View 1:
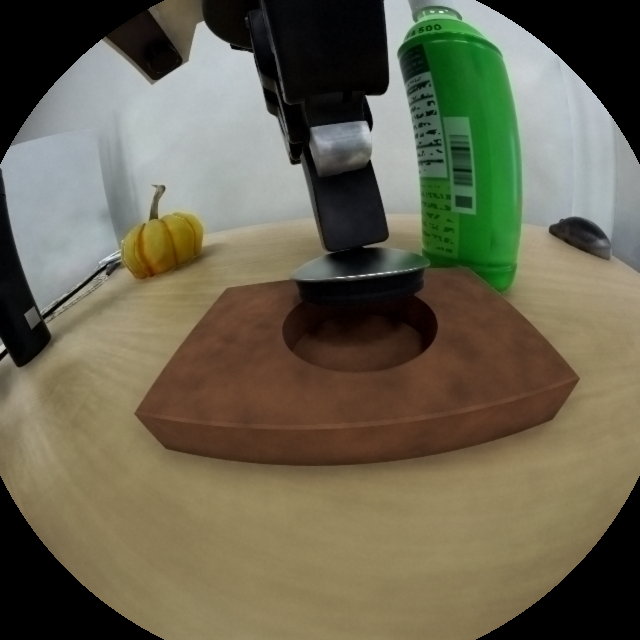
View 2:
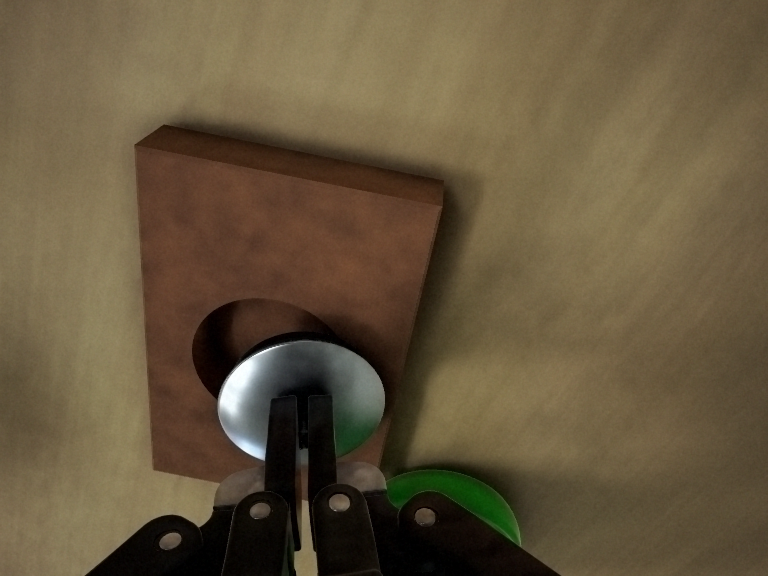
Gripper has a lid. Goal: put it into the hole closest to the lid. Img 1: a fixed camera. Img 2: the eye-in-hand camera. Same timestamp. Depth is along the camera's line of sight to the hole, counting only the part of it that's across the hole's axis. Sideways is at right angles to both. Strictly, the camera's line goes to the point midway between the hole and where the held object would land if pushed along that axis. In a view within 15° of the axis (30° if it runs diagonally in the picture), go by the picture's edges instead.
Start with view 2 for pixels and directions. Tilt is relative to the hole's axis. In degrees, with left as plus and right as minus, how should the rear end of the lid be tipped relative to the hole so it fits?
+13°
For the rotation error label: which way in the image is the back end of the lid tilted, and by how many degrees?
Right, 13°
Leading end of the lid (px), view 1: [361, 287]
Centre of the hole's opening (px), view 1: [359, 317]
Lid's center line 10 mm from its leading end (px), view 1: [358, 260]
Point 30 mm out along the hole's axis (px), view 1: [353, 227]
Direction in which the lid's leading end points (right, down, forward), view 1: [0.14, 0.94, 0.31]
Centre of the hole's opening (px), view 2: [271, 366]
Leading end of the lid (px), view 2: [302, 389]
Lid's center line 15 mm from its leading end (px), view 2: [303, 423]
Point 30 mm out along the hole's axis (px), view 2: [243, 434]
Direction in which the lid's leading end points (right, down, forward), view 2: [-0.13, -0.52, 0.84]
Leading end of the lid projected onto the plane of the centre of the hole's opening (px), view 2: [306, 378]
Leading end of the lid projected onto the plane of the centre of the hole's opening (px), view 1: [362, 300]
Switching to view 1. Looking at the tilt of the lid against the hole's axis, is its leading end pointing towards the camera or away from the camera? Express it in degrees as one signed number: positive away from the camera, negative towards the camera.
-13
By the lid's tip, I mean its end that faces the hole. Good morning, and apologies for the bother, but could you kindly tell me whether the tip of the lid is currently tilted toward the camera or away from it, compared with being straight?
Toward
